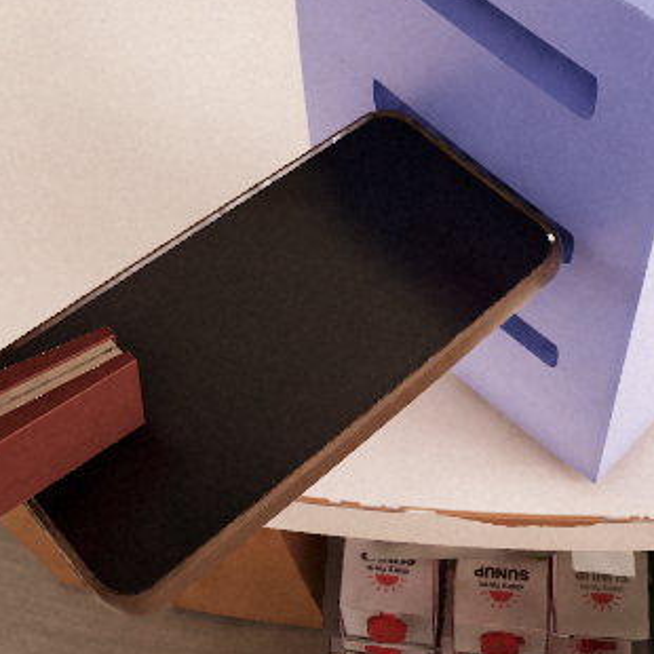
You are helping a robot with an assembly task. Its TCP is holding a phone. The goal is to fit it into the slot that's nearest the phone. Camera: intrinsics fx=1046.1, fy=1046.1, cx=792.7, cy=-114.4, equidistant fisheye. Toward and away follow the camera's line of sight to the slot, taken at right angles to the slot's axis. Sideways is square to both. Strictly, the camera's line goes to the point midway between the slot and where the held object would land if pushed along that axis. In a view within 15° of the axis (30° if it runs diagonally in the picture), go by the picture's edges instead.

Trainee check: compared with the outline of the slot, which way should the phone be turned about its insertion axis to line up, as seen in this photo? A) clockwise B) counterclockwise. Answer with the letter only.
A

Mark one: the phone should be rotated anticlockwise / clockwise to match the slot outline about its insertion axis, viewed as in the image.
clockwise

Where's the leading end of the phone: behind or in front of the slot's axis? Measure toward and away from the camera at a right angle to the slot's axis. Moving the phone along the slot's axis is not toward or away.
In front

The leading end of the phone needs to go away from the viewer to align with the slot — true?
Yes

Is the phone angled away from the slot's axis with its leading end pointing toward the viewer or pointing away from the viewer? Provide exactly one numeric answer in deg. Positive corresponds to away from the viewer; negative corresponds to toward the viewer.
+1

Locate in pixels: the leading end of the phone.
(477, 176)

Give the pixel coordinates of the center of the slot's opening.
(466, 170)

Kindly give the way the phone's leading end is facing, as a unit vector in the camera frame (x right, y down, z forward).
[0.51, -0.35, 0.79]

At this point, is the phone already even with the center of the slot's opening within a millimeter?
Yes

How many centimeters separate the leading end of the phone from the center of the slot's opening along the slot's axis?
0.1 cm

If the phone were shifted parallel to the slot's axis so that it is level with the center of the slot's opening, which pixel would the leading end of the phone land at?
(479, 175)
